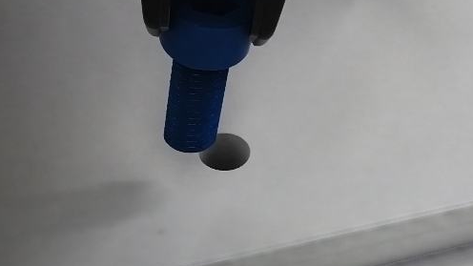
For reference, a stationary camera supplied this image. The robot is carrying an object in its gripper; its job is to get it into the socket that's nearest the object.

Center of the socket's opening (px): (224, 151)
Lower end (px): (190, 135)
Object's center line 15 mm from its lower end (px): (202, 67)
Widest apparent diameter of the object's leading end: 53 px
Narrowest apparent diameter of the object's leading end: 37 px
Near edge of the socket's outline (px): (223, 169)
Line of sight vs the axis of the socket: 43°
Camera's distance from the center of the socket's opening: 14.5 cm
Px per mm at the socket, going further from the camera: 4.1
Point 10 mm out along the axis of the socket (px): (228, 111)
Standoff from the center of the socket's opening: 12.2 mm
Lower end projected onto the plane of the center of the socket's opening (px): (186, 186)
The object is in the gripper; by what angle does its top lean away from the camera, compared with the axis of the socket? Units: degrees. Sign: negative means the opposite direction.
-1
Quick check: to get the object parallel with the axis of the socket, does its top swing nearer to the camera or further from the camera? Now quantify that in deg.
Further, 1°
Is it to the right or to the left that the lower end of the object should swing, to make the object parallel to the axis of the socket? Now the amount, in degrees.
Right, 4°
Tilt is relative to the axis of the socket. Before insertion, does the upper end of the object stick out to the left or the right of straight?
right
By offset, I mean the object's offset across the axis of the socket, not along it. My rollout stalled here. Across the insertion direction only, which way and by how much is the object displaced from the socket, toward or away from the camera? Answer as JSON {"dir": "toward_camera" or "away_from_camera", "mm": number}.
{"dir": "toward_camera", "mm": 8.6}
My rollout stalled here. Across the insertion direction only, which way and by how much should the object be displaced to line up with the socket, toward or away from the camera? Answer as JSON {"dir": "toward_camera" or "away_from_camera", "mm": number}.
{"dir": "away_from_camera", "mm": 8.6}
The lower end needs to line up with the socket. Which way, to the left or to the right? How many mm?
Right, 5.9 mm
